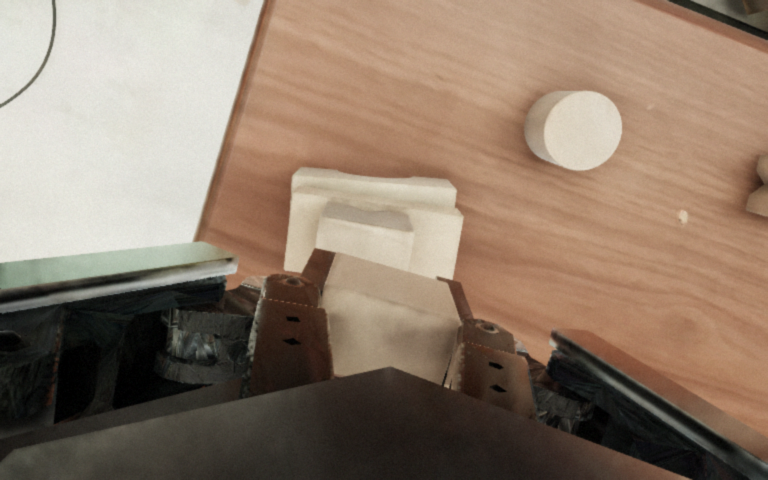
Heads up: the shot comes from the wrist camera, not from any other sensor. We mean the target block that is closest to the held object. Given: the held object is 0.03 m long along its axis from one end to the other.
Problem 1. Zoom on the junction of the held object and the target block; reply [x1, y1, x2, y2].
[260, 190, 500, 430]
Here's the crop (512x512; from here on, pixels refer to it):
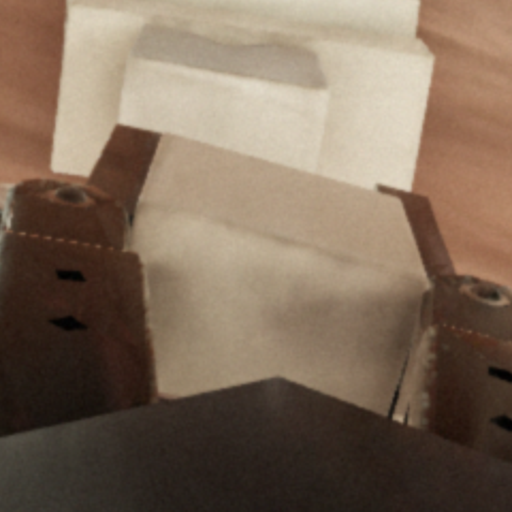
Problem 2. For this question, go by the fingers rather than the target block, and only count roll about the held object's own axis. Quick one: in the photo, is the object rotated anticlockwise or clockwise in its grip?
It's rotated clockwise in its grip.
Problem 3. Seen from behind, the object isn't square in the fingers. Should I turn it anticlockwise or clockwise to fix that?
anticlockwise
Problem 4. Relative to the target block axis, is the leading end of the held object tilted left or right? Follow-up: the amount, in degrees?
Right, 1°
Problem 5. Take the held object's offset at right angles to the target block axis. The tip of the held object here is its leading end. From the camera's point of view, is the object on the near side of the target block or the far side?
The far side.
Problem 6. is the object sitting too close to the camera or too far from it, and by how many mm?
too far from the camera, 3.1 mm
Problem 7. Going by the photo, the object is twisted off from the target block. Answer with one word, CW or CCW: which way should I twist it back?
CCW
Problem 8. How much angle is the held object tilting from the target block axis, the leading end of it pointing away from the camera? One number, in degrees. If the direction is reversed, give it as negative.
1
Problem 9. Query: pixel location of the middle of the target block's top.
[213, 171]
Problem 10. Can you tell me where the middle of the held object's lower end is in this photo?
[250, 276]
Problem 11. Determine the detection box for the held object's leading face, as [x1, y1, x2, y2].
[100, 129, 403, 416]
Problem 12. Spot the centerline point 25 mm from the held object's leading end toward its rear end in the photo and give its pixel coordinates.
[246, 357]
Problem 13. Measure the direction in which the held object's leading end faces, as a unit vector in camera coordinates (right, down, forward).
[0.00, -0.20, 0.98]
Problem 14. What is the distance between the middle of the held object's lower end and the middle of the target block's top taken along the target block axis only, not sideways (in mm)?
34.9 mm
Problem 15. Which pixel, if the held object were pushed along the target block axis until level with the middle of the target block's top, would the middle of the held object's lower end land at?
[248, 192]
